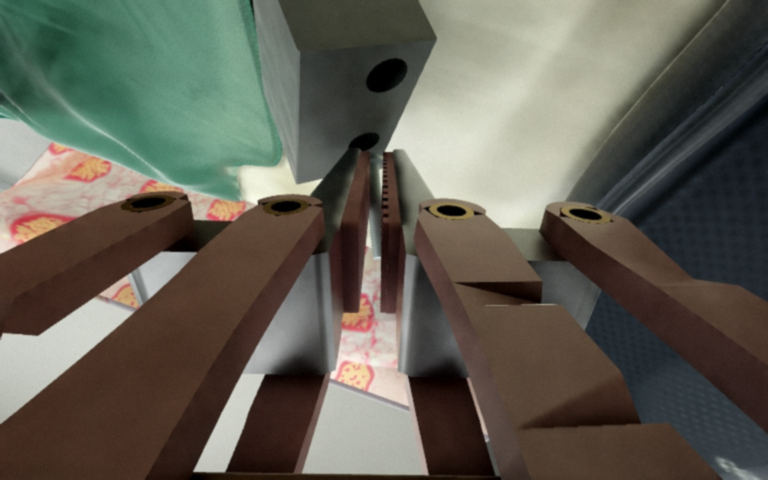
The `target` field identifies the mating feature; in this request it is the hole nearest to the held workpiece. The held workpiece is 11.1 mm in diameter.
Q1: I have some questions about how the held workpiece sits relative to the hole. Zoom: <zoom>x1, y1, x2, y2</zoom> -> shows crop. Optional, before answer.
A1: <zoom>290, 110, 470, 290</zoom>
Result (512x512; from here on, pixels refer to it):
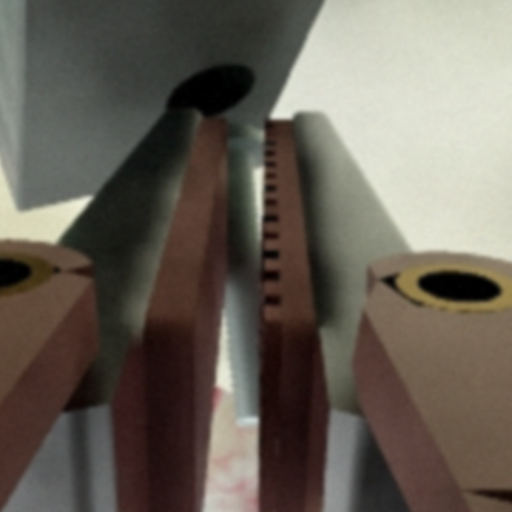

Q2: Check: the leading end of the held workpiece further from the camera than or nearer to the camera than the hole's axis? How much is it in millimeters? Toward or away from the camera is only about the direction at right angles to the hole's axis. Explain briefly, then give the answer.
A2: Leading end at (226, 133), hole at (210, 93)
Gap along the axis ≈ 4.6 mm
Pushed straight in, it lands at (213, 102)
Its miss has a component of 9.2 px further from the camera
Scale that way ≈ 3.83 px/mm
Offset = 9.2 / 3.83 = 2.4 mm
Answer: 2.4 mm further

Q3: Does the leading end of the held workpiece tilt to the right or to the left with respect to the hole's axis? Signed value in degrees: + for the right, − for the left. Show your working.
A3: Leading end at (226, 133)
30 mm back along its center line: (252, 361)
If it were straight, that would be at (314, 346)
The difference has a component of 62.4 px to the left
At about 8.27 px/mm, that's 62.4 / 8.27 = 7.5 mm
Its back end leans asin(7.5 / 30) = 14° that way, so its leading end points to the right
Answer: 14
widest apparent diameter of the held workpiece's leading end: 78 px
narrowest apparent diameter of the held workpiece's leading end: 36 px
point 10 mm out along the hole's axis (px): (239, 162)
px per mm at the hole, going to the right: 8.0
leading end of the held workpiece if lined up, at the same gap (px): (223, 124)
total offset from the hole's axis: 2.4 mm
